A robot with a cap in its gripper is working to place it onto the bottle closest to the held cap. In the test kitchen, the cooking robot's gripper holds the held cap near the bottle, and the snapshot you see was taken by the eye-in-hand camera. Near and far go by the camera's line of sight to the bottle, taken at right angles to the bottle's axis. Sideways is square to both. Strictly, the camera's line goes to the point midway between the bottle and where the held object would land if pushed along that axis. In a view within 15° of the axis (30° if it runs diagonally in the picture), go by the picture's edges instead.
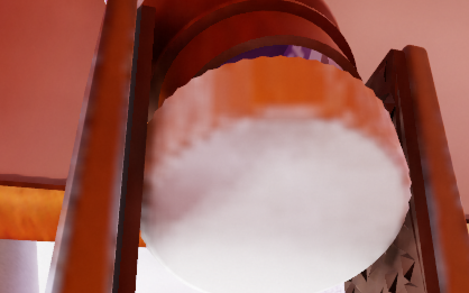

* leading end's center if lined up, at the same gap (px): (284, 155)
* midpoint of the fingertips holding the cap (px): (252, 73)

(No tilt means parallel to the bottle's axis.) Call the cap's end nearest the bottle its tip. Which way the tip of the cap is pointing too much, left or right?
It points too much to the right.
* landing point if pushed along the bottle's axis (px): (255, 138)

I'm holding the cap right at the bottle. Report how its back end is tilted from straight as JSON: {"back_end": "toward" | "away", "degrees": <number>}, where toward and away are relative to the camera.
{"back_end": "away", "degrees": 5}

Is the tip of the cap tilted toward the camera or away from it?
toward
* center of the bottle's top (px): (271, 131)

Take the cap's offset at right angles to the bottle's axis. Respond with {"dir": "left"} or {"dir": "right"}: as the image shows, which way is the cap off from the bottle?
{"dir": "left"}

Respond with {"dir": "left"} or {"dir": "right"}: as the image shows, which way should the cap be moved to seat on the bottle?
{"dir": "right"}
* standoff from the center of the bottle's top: 7.0 mm
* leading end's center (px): (268, 163)
